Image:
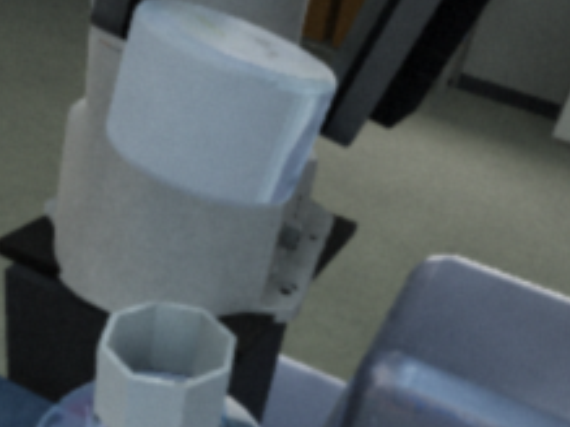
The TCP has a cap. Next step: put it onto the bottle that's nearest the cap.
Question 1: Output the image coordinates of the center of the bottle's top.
[168, 340]

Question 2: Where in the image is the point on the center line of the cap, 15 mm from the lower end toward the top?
[228, 78]

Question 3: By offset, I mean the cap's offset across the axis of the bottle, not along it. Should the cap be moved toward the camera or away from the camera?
toward the camera

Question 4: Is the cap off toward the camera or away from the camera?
away from the camera

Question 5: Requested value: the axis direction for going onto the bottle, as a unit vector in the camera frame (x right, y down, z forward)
[-0.21, 0.79, 0.57]

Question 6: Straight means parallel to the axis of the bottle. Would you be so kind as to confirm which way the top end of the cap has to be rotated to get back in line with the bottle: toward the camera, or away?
Toward

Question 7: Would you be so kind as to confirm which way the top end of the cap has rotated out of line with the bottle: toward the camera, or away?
Away

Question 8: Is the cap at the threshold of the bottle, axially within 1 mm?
No

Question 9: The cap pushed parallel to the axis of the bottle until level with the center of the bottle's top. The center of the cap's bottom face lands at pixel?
[175, 333]

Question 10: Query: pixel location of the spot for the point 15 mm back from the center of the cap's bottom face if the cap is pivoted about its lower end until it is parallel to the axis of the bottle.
[214, 75]

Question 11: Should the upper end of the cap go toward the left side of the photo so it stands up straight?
Yes

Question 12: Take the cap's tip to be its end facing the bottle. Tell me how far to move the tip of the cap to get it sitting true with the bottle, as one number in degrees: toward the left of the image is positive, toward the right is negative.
-9.2°

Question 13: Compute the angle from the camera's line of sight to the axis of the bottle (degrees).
52.1

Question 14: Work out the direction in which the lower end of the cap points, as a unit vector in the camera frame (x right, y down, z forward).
[-0.36, 0.79, 0.50]

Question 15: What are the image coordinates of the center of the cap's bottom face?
[201, 162]

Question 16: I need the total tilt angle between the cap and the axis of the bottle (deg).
9.7
